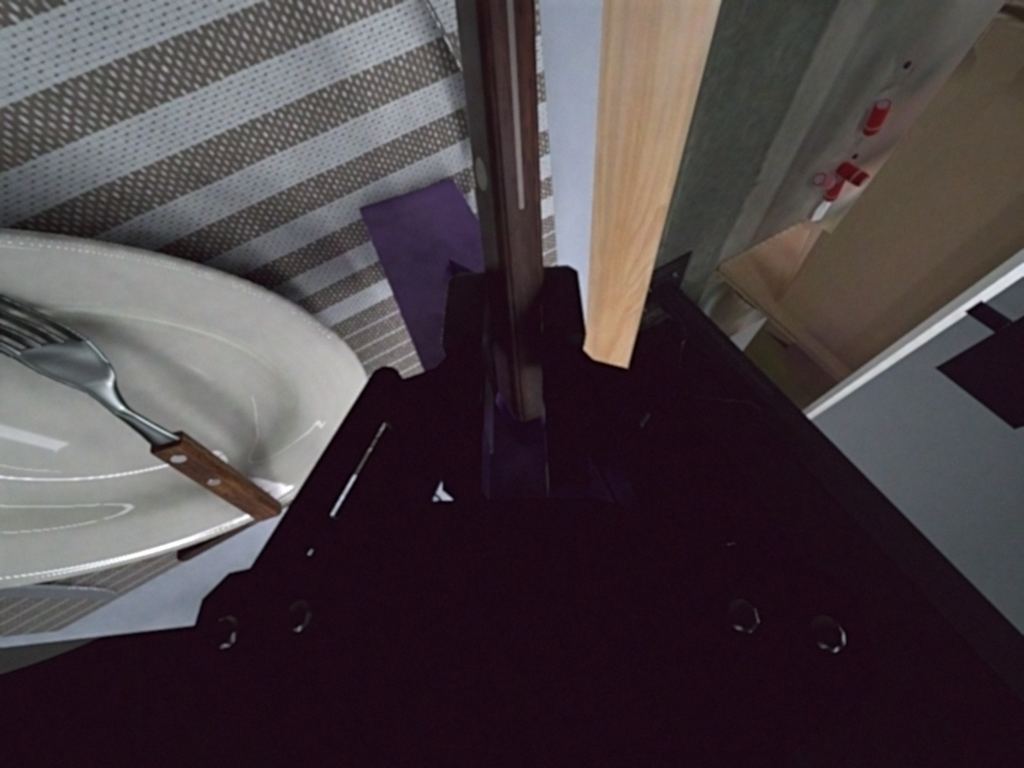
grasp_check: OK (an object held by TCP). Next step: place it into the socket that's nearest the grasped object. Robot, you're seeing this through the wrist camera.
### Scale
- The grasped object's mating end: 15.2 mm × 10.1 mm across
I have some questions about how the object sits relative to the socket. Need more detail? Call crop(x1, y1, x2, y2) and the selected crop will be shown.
crop(430, 240, 680, 490)
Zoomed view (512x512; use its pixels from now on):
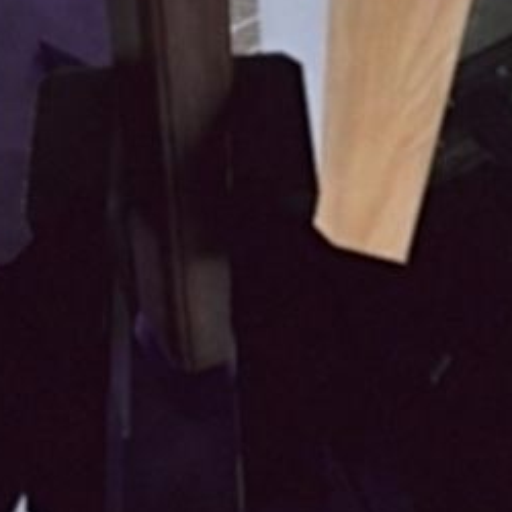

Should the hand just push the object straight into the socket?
Not yet. Swing the object's tail end 22° nearer to the camera, pivoting on its leading end. Then push it straight in.

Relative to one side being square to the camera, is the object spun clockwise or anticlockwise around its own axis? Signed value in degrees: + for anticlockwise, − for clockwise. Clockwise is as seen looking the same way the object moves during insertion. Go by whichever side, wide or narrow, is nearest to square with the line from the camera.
21

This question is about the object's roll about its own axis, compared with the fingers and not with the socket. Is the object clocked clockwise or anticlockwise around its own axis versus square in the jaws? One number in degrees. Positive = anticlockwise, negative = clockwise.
24
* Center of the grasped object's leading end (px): (190, 343)
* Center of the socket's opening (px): (201, 348)
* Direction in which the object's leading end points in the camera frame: [0.07, 0.78, 0.62]
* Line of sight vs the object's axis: 48°
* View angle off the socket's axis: 26°
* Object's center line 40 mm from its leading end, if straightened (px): (180, 155)
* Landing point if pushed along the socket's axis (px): (190, 351)
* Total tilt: 22°
